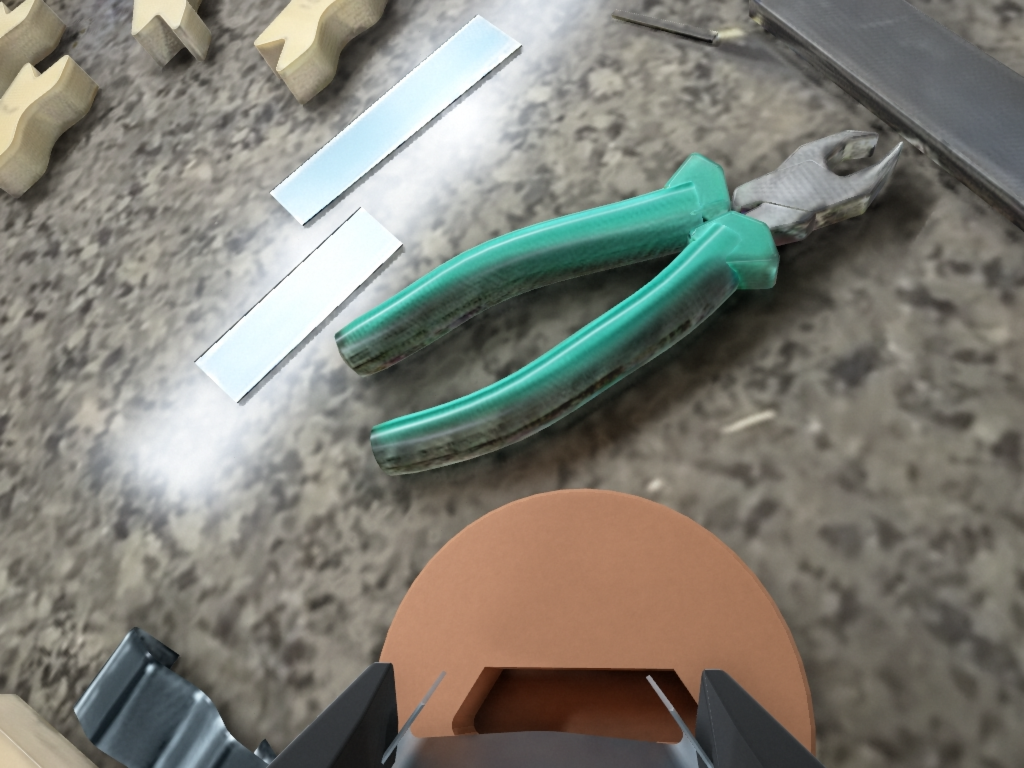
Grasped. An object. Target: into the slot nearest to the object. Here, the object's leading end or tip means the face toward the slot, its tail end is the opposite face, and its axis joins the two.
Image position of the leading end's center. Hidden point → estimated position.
(545, 708)

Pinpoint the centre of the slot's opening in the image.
(576, 705)

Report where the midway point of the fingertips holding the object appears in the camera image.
(546, 699)

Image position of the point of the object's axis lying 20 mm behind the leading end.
(546, 743)

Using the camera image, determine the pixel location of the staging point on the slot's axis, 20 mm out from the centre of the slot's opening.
(556, 707)

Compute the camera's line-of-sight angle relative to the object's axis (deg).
12.8°

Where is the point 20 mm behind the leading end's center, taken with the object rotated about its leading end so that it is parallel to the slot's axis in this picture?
(516, 711)

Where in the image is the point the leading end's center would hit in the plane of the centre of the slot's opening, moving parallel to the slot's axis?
(561, 707)

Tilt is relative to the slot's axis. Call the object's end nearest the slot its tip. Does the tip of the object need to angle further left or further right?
Further right

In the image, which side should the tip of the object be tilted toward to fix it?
Right

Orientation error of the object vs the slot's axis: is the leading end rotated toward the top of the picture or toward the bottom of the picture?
Up

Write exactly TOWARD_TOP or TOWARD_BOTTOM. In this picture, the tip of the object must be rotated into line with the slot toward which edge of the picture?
TOWARD_BOTTOM

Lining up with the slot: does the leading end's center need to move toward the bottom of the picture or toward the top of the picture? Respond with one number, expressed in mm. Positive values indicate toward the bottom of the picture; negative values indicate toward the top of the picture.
0
